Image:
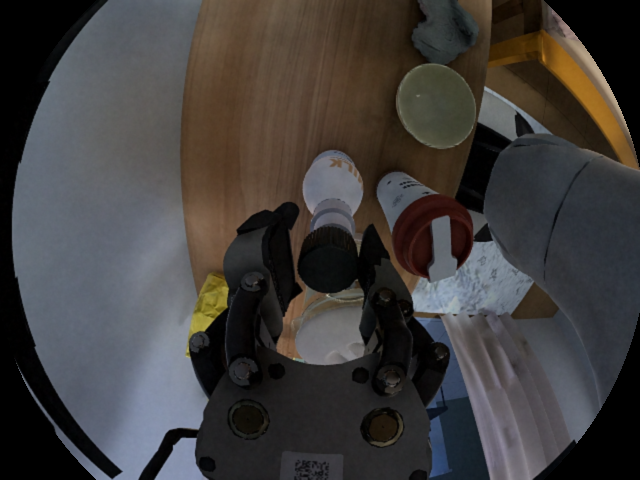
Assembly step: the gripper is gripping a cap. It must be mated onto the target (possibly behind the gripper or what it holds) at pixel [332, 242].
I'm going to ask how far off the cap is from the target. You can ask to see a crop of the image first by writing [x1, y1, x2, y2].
[260, 200, 360, 300]
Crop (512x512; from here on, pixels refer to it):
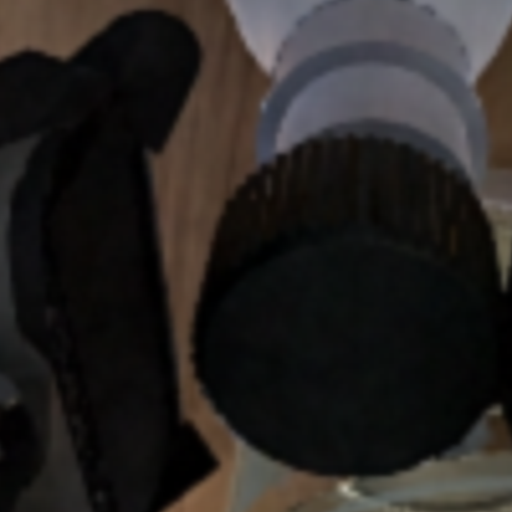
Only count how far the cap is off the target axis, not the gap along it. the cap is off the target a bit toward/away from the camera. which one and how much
toward, 3.0 mm
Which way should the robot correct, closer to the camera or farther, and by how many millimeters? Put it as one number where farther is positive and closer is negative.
+3.0 mm
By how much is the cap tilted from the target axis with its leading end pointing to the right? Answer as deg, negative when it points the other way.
0
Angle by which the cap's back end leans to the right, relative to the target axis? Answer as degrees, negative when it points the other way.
0
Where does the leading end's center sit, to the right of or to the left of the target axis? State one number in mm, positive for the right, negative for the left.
-1.9
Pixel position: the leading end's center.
[354, 262]
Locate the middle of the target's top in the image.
[371, 215]
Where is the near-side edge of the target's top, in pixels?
[374, 118]
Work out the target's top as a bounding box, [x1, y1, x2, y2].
[265, 119, 476, 303]
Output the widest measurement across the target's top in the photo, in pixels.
211 px
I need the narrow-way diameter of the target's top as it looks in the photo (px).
183 px
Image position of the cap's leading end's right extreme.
[496, 265]
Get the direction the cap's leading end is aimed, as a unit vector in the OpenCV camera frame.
[0.05, -0.48, 0.87]
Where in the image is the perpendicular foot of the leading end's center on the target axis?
[370, 285]
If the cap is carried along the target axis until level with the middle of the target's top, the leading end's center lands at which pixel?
[356, 193]
